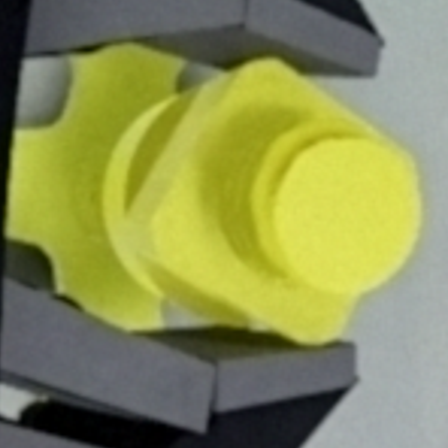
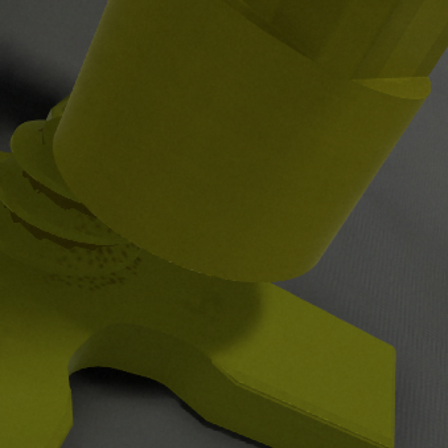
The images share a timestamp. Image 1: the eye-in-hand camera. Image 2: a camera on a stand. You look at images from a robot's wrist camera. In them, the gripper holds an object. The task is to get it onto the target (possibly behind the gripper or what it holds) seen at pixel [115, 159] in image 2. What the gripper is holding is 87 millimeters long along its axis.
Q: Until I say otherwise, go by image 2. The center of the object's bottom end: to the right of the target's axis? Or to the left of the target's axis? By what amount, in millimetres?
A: Right, 12.6 mm
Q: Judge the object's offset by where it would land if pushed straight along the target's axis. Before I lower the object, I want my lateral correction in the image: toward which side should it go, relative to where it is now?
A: The left.
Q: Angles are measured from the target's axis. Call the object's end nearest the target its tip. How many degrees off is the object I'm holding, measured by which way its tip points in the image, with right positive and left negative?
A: 4°
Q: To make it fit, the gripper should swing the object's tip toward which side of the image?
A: Left
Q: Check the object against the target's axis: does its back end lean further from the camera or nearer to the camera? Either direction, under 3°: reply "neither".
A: neither
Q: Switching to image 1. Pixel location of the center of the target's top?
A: (140, 196)
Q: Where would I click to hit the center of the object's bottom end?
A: (203, 200)
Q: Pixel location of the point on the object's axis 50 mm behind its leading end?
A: (266, 202)
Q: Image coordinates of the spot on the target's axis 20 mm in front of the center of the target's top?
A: (162, 196)
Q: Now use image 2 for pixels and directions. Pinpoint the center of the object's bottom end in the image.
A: (203, 192)
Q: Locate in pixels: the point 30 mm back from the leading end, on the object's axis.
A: (290, 30)
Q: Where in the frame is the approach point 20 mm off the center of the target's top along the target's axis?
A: (175, 52)
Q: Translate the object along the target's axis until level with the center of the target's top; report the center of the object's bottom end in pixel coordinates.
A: (196, 203)
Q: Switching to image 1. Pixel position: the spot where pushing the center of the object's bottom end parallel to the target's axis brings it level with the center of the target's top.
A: (200, 200)
